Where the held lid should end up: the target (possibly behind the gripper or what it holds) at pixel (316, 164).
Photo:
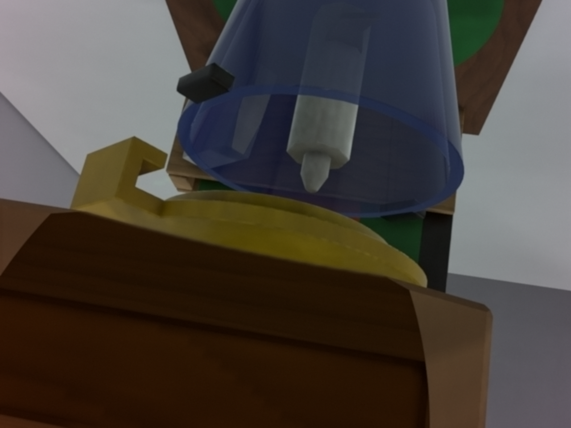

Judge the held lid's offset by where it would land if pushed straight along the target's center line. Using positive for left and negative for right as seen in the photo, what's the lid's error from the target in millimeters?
+6.7 mm
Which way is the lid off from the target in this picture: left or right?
left
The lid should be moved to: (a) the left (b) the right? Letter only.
b
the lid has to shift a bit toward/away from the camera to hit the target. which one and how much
away, 1.0 mm
